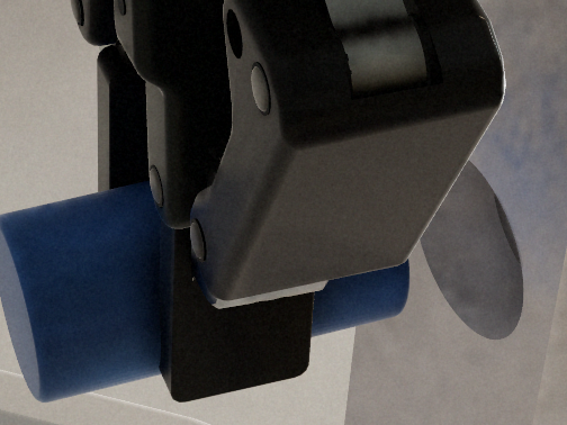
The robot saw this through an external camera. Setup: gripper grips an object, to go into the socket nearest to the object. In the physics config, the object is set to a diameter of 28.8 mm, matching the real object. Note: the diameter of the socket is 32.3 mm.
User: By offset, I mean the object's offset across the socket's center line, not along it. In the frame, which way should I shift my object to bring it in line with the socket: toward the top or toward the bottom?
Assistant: bottom
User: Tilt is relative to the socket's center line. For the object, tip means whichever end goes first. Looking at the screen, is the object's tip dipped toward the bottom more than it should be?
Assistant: Yes
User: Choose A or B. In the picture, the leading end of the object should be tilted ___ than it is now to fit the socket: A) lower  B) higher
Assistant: B
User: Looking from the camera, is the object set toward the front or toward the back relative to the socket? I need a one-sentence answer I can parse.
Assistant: It is set toward the front.
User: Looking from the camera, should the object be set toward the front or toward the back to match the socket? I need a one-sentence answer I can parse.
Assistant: It should be set toward the back.
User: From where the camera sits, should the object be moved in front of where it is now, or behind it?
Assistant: behind
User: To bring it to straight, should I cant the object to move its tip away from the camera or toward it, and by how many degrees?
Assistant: Tip away from the camera, 10°
